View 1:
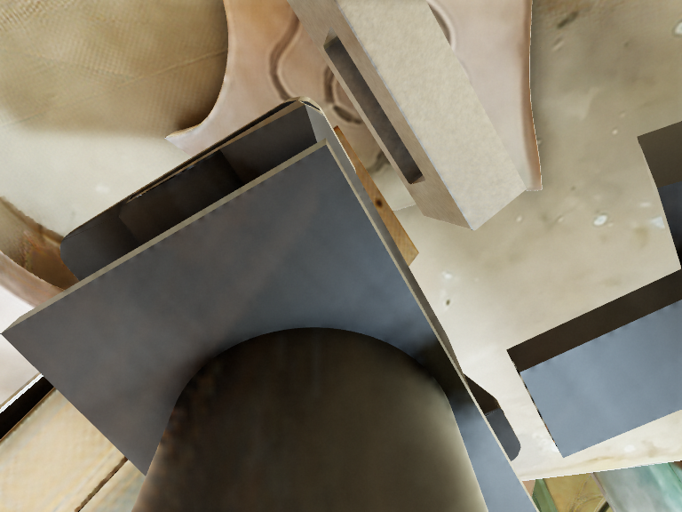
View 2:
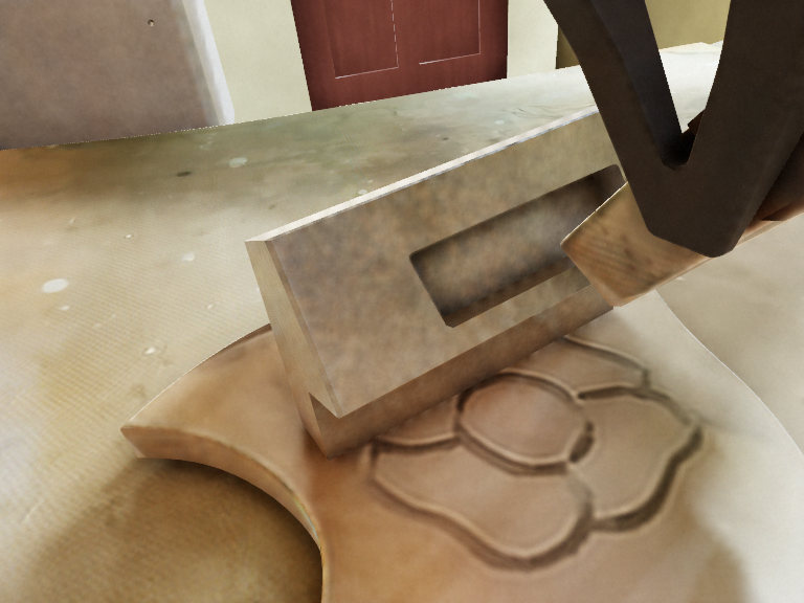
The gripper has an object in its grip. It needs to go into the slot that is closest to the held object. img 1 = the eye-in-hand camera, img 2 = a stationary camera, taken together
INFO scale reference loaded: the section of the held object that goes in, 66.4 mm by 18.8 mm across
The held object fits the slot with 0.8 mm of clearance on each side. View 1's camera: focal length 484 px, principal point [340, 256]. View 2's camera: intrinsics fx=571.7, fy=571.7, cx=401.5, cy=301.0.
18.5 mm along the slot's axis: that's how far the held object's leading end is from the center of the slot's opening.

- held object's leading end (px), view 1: [369, 199]
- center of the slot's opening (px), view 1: [374, 114]
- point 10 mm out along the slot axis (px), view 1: [354, 129]
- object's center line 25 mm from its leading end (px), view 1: [333, 237]
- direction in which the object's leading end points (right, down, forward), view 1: [0.58, -0.65, 0.50]
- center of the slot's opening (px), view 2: [537, 241]
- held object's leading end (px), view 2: [684, 229]
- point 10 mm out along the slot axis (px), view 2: [564, 241]
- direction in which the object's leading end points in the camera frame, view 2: [-0.23, 0.32, 0.92]
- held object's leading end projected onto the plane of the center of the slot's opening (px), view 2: [625, 231]
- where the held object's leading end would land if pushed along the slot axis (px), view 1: [403, 172]
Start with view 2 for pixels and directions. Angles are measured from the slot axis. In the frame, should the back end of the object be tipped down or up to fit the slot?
down
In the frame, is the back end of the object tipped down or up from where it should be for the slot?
up
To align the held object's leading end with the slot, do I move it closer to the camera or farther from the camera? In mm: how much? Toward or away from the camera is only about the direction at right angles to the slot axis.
28.5 mm closer
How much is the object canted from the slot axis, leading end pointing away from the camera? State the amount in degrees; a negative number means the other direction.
9
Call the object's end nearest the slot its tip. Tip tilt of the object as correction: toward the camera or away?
As correction, the tip should be tilted 9° toward the camera.
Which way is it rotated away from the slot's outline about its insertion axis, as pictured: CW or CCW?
CW
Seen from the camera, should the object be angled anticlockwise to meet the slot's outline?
Yes
